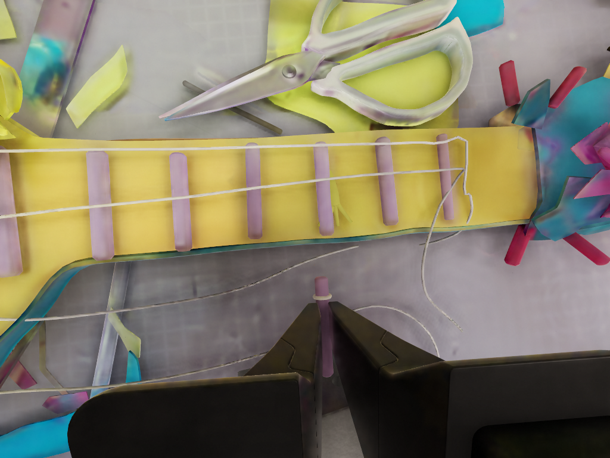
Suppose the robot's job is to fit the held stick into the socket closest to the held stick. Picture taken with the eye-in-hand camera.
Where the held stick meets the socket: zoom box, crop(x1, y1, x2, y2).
crop(280, 290, 410, 420)
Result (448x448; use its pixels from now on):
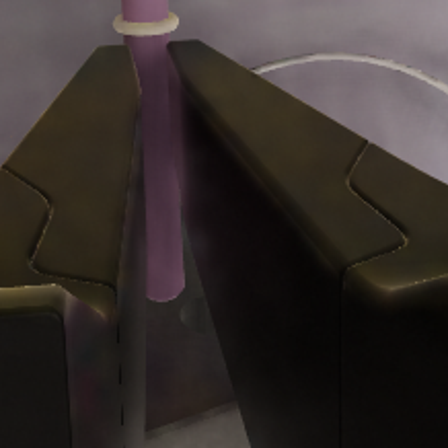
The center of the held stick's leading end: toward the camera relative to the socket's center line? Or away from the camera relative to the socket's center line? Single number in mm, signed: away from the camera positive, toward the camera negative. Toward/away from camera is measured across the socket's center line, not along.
-2.4
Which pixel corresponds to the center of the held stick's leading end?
(161, 291)
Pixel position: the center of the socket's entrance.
(214, 314)
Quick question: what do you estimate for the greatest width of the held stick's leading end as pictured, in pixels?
47 px
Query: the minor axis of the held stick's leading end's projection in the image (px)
26 px
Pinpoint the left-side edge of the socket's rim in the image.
(179, 315)
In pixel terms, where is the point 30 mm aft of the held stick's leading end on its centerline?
(146, 38)
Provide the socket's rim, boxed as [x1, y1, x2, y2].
[179, 295, 250, 335]
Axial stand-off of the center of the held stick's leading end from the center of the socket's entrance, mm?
4.1 mm
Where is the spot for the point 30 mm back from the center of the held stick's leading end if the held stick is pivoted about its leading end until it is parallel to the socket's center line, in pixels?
(146, 38)
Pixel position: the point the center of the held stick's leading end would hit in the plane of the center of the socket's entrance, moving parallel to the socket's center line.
(163, 327)
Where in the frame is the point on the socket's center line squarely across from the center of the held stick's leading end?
(212, 280)
